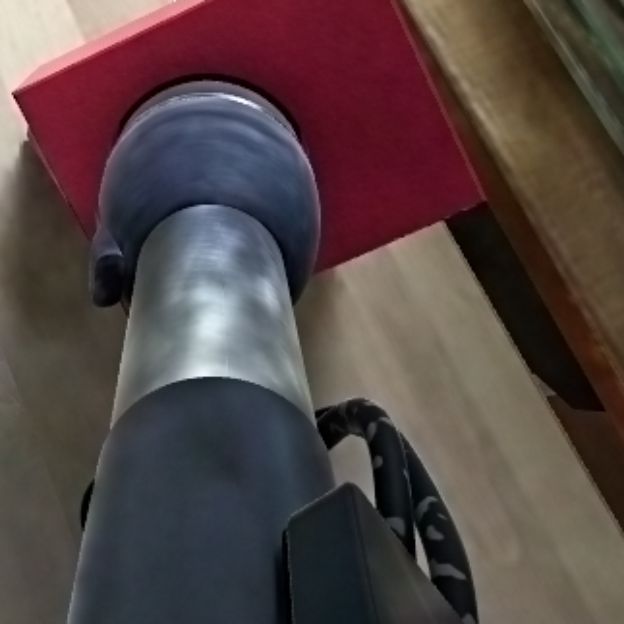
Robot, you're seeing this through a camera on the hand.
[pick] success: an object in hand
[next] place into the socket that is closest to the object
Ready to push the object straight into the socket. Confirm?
Not yet. Swing the object's rear end 2 degrees to the near side, pivoting on its leading end. Move the object 3.5 mm to the far side. Then slide it straight in.
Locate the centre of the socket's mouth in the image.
(208, 173)
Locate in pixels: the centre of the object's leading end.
(208, 172)
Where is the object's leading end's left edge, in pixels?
(112, 169)
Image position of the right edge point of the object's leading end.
(305, 175)
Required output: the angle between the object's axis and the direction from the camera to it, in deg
21
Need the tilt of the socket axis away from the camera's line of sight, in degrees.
19
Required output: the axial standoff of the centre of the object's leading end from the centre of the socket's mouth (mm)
9.5
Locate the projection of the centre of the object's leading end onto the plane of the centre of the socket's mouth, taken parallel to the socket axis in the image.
(208, 159)
